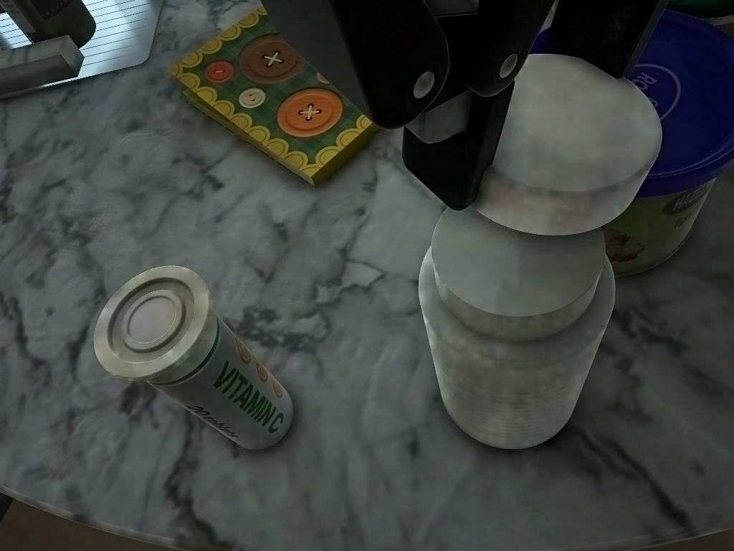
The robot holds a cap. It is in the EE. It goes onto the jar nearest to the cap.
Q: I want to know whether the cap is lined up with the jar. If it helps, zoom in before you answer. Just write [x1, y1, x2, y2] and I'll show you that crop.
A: [250, 0, 680, 430]
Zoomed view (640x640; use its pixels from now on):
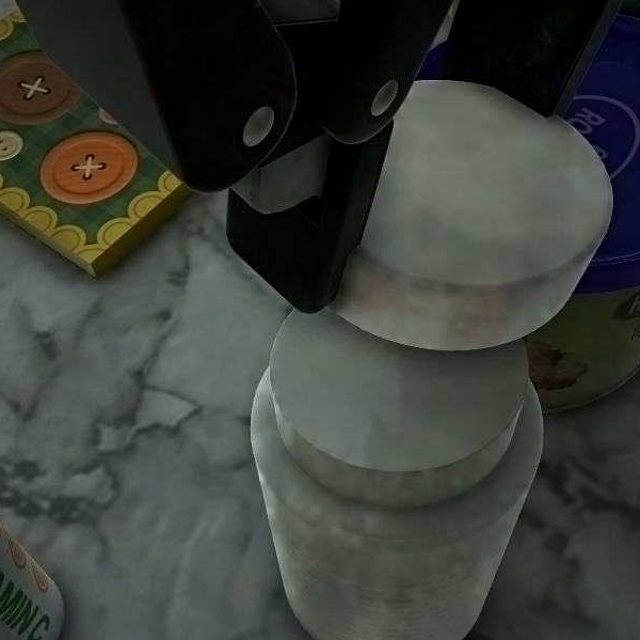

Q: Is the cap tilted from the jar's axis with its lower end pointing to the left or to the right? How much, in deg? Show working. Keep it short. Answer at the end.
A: Lower end at (432, 238)
10 mm back along its center line: (447, 191)
If it were straight, that would be at (437, 192)
The difference has a component of 10.8 px to the right
At about 6.74 px/mm, that's 10.8 / 6.74 = 1.6 mm
Its upper end leans asin(1.6 / 10) = 9° that way, so its lower end points to the left
Final answer: 9 degrees left

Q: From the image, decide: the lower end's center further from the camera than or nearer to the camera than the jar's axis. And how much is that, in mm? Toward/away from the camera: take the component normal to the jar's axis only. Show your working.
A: Lower end at (432, 238), jar at (394, 361)
Gap along the axis ≈ 7.5 mm
Pushed straight on, it lands at (428, 268)
Its miss has a component of 93.9 px further from the camera
Scale that way ≈ 4.68 px/mm
Offset = 93.9 / 4.68 = 20.1 mm
Final answer: 20.1 mm further

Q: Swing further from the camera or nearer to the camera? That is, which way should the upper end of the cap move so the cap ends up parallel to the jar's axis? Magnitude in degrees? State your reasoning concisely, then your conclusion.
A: If it were straight, the cap would be seen about 44° from end-on
It's seen about 47° from end-on
Its upper end leans 47 - 44 = 3° further from the camera, so its lower end points nearer to the camera
Final answer: 3 degrees nearer

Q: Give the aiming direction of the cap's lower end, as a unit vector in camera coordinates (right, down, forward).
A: [0.03, 0.54, 0.84]

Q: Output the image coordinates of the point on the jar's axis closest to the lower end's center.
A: (396, 333)
